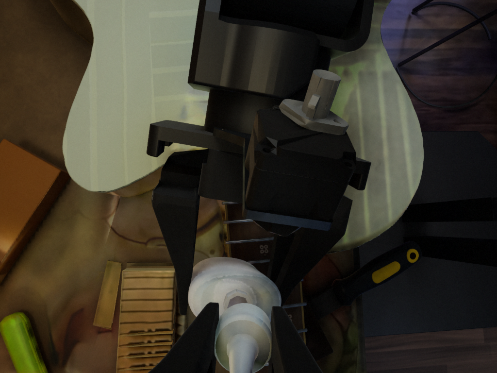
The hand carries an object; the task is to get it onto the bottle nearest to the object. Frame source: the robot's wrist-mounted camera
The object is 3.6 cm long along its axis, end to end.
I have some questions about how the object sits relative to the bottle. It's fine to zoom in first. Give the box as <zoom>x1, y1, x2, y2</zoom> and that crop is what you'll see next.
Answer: <zoom>140, 193, 320, 373</zoom>
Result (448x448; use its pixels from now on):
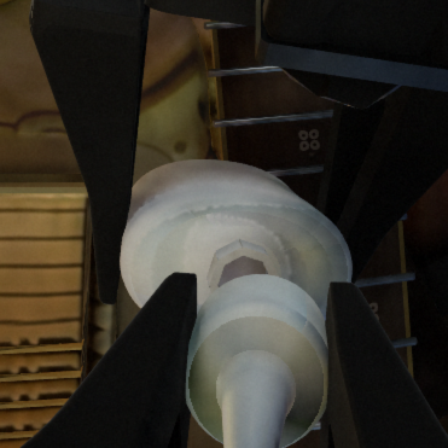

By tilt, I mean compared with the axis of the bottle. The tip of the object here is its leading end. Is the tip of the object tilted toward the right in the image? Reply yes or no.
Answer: yes

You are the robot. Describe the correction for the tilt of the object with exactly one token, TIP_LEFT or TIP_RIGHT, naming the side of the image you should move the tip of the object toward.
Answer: TIP_LEFT

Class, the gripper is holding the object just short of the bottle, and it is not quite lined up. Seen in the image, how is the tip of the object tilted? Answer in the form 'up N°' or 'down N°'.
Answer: up 5°

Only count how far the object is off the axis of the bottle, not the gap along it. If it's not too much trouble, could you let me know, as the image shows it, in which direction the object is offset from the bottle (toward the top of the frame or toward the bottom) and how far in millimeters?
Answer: Toward the top of the frame, 4.3 mm

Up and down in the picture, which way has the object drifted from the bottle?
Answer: Up
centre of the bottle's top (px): (245, 282)
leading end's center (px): (259, 343)
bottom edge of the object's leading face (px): (259, 413)
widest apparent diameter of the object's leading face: 139 px
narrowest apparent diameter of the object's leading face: 137 px
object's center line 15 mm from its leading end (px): (255, 398)

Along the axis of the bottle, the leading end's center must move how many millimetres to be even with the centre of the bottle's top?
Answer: Hard to tell when looking along the axis: about 46 to 64 mm. A side view would settle it.
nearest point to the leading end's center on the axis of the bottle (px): (290, 380)
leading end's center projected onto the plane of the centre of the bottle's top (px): (224, 258)
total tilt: 10°
